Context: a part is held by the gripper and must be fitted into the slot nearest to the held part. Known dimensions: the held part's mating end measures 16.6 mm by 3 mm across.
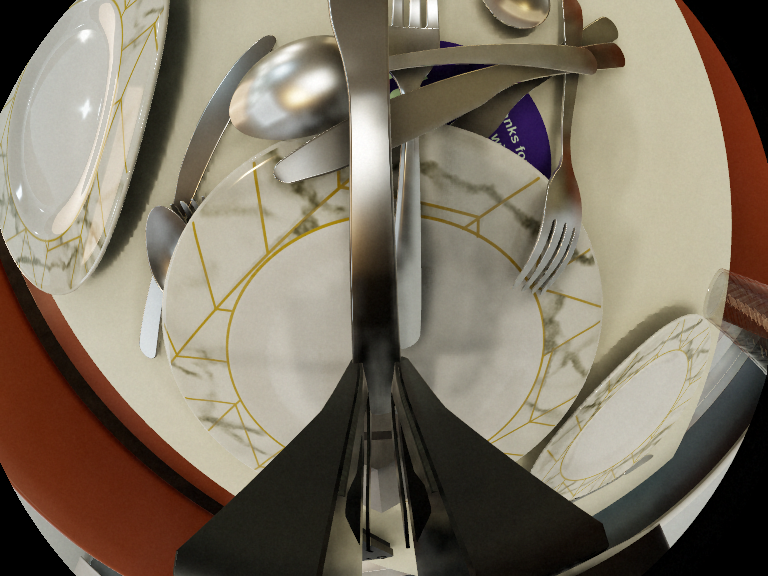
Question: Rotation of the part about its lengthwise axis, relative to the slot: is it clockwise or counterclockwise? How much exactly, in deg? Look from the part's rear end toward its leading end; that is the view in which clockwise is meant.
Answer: 0°
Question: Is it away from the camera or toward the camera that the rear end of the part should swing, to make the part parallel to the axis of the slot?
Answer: Away
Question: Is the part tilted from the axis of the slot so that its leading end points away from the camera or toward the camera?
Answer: Away
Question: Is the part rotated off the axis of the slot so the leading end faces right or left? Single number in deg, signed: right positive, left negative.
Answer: 0
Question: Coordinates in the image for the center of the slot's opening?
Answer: [376, 435]
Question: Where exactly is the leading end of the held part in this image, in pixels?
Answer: [379, 411]
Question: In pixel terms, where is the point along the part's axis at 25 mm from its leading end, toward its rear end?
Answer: [376, 361]
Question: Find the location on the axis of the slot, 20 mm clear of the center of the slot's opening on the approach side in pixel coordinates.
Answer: [373, 402]
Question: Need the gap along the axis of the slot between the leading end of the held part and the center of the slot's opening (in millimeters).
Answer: 16
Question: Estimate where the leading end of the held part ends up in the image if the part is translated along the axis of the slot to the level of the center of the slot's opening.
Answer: [380, 436]
